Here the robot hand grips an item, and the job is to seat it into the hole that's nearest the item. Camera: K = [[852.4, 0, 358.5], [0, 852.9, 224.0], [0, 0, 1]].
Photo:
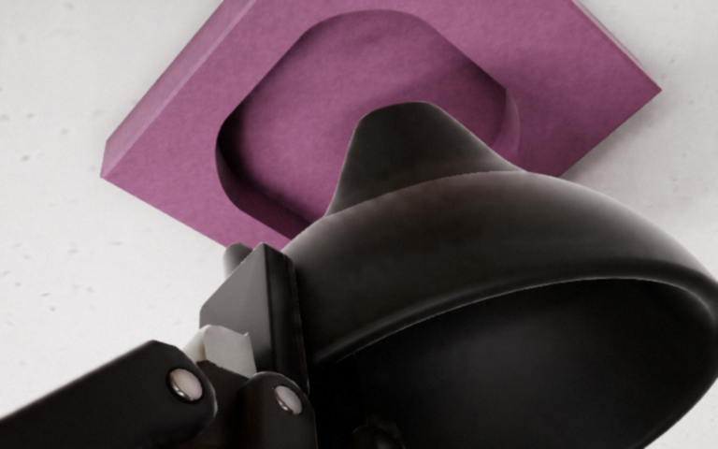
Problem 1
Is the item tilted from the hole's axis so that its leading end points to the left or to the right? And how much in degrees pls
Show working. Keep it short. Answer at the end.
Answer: Leading end at (391, 229)
50 mm back along its center line: (456, 392)
If it were straight, that would be at (426, 374)
The difference has a component of 25.3 px to the right
At about 4.48 px/mm, that's 25.3 / 4.48 = 5.6 mm
Its rear end leans asin(5.6 / 50) = 6° that way, so its leading end points to the left
Final answer: left, 6 degrees
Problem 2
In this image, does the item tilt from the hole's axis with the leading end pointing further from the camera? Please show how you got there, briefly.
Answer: If it were straight, the item would be seen about 41° from end-on
It's seen about 53° from end-on
Its rear end leans 53 - 41 = 12° further from the camera, so its leading end points nearer to the camera
Final answer: no
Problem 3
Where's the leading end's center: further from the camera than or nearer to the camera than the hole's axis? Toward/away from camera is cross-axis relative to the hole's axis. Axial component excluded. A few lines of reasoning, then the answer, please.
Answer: Leading end at (391, 229), hole at (370, 152)
Gap along the axis ≈ 44.2 mm
Pushed straight in, it lands at (369, 136)
Its miss has a component of 15.0 px nearer to the camera
Scale that way ≈ 2.69 px/mm
Offset = 15.0 / 2.69 = 5.6 mm
Final answer: nearer
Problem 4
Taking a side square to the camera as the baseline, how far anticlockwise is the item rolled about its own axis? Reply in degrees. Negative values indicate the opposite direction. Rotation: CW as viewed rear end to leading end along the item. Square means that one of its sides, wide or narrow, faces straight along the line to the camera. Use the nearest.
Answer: +30
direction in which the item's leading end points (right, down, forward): [-0.27, -0.74, 0.61]
